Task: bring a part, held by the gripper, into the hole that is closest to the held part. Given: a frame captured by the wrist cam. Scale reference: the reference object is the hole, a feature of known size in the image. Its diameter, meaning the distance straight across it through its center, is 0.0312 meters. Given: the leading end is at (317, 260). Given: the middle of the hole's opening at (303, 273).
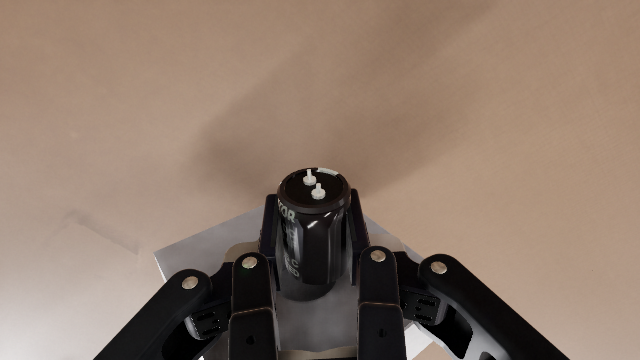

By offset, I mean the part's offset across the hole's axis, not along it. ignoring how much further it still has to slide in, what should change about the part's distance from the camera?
make it closer
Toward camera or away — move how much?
5.3 mm toward the camera.
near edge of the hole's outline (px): (304, 301)
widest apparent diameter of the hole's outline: 67 px
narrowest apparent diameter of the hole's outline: 52 px
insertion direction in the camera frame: [0.02, 0.83, 0.56]
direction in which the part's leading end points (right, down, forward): [0.02, 0.82, 0.58]
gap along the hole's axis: 2.6 mm
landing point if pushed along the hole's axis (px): (317, 264)
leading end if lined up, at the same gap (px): (303, 269)
